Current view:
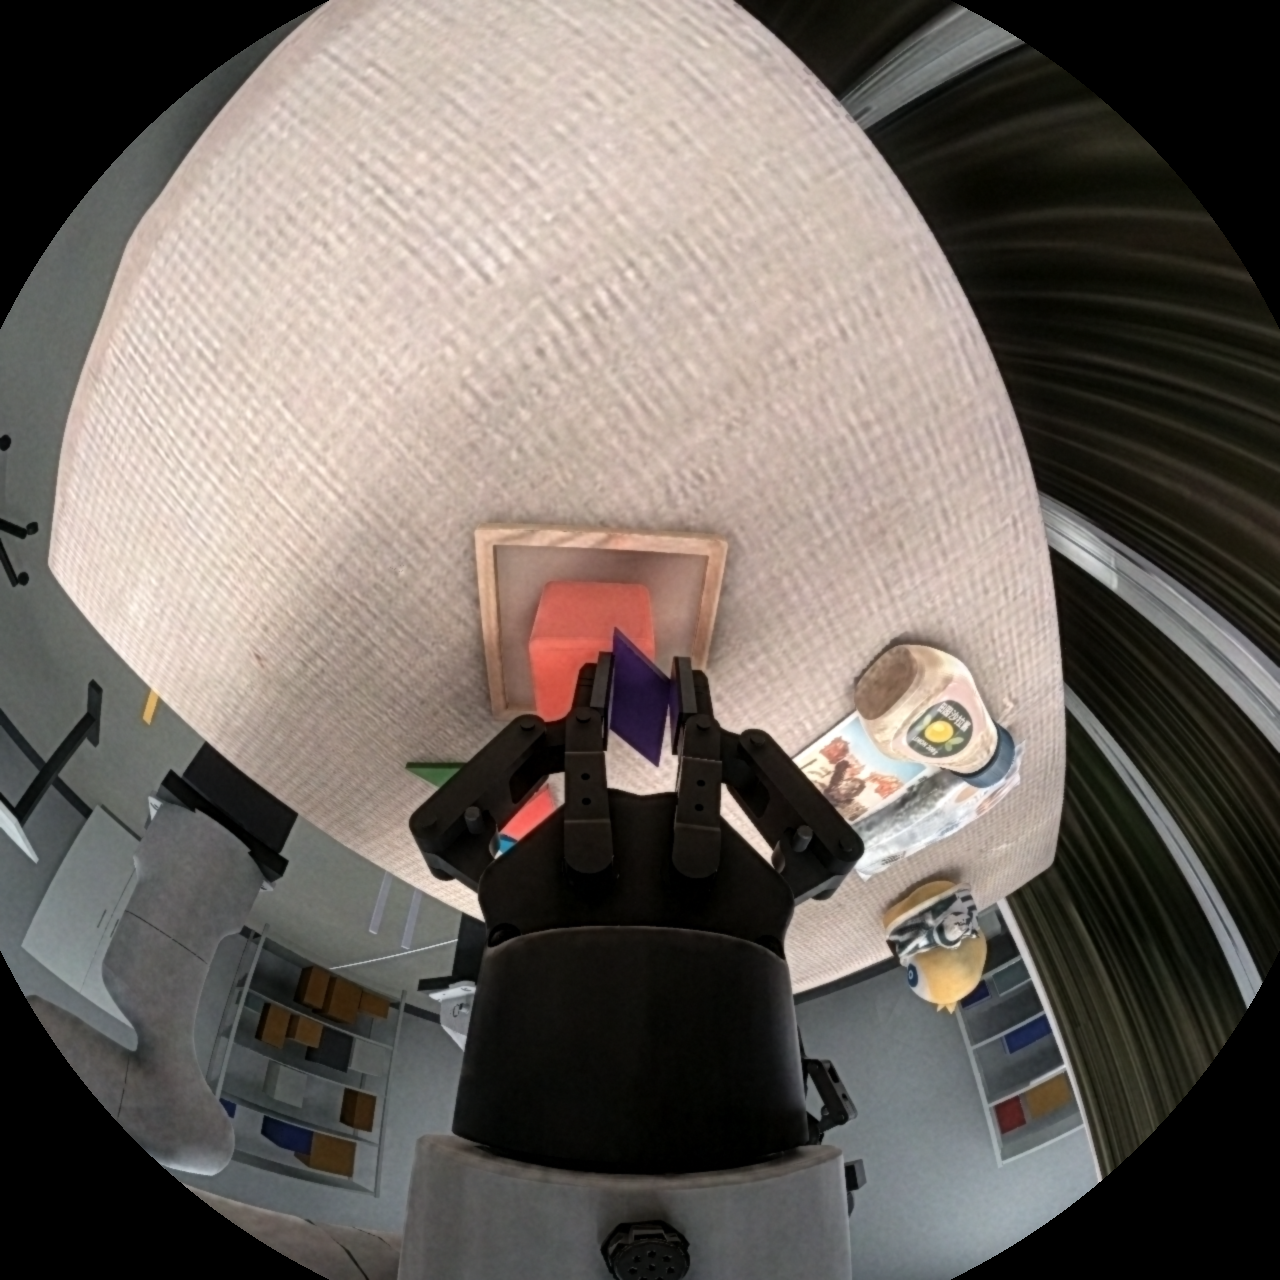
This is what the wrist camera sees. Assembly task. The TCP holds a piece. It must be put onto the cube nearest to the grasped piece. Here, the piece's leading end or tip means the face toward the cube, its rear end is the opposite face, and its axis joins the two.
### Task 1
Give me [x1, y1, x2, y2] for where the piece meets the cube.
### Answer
[430, 520, 790, 880]
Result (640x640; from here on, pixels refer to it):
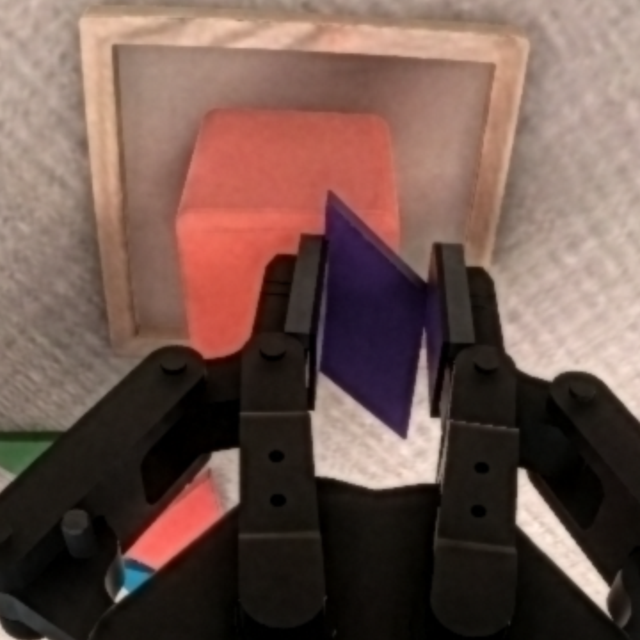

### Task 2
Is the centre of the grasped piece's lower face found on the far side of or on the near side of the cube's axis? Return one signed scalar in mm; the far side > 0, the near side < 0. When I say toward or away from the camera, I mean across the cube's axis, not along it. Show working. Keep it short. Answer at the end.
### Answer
Leading end at (371, 320), cube at (288, 305)
Gap along the axis ≈ 2.1 mm
Pushed straight on, it lands at (370, 315)
Its miss has a component of 10.4 px to the far side
Scale that way ≈ 3.06 px/mm
Offset = 10.4 / 3.06 = 3.4 mm
=> 3.4

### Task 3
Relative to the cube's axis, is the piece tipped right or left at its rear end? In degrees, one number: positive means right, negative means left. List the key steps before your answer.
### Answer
Leading end at (371, 320)
10 mm back along its center line: (370, 347)
If it were straight, that would be at (372, 347)
The difference has a component of 2.3 px left
At about 4.14 px/mm, that's 2.3 / 4.14 = 0.6 mm
Its rear end leans asin(0.6 / 10) = 3° that way, so its leading end points right
=> -3
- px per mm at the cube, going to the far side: 3.1
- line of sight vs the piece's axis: 41°
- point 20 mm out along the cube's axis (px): (285, 359)
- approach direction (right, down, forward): [-0.04, -0.55, 0.83]
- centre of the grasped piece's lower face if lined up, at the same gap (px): (288, 310)
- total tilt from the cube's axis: 3°
